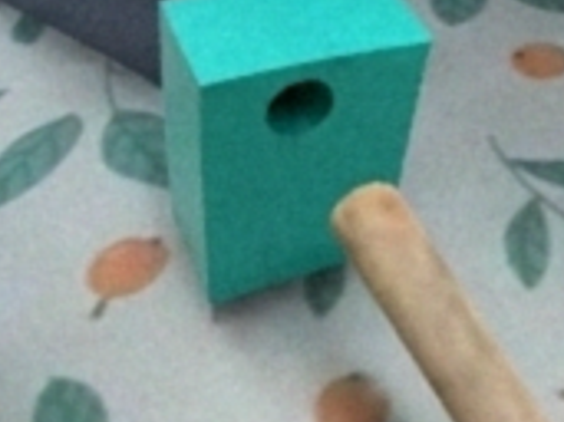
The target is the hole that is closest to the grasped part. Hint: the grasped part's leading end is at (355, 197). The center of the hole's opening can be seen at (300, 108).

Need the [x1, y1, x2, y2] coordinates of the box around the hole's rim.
[265, 80, 334, 135]
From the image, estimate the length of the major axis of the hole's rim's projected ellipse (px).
74 px
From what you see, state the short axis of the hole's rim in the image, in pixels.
48 px
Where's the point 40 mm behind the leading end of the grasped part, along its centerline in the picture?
(453, 348)
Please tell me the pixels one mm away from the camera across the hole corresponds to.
2.9
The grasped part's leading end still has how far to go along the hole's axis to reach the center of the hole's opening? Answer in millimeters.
35 mm
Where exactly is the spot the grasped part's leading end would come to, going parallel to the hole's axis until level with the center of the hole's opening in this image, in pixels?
(299, 101)
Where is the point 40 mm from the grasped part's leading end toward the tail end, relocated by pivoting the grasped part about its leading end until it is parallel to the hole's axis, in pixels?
(436, 337)
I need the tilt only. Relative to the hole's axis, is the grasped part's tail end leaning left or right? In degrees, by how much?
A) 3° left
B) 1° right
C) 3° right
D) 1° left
C
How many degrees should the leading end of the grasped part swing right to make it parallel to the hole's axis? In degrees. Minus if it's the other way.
3
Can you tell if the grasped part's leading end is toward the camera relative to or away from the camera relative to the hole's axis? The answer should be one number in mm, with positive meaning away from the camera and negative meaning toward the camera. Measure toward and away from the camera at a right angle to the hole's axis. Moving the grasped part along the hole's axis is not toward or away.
-2
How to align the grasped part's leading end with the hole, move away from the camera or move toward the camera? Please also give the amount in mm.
Away, 2 mm
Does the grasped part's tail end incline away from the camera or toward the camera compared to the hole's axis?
Away
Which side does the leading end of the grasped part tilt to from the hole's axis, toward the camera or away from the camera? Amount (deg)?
Toward, 14°
